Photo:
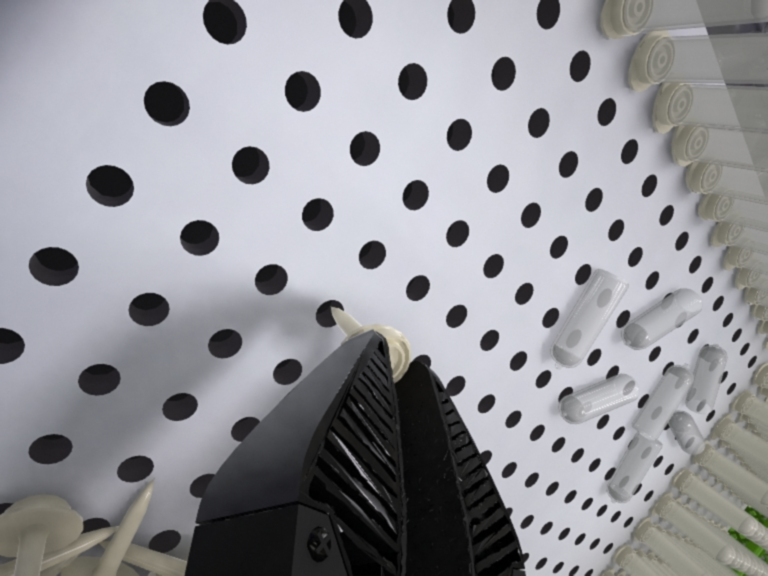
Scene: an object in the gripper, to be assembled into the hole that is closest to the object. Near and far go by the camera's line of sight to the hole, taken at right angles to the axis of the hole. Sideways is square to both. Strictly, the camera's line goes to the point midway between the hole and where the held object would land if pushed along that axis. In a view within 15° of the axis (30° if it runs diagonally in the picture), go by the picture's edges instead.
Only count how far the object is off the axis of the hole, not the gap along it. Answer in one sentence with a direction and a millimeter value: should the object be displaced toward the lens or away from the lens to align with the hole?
It should be displaced 2.2 mm away from the lens.
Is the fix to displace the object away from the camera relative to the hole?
Yes
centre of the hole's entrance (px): [329, 313]
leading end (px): [330, 306]
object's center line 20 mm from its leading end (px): [356, 333]
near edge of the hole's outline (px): [321, 304]
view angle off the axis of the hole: 34°
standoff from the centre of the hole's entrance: 0.4 mm
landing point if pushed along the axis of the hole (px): [330, 306]
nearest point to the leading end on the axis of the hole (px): [330, 314]
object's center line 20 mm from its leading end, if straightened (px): [355, 333]
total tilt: 1°
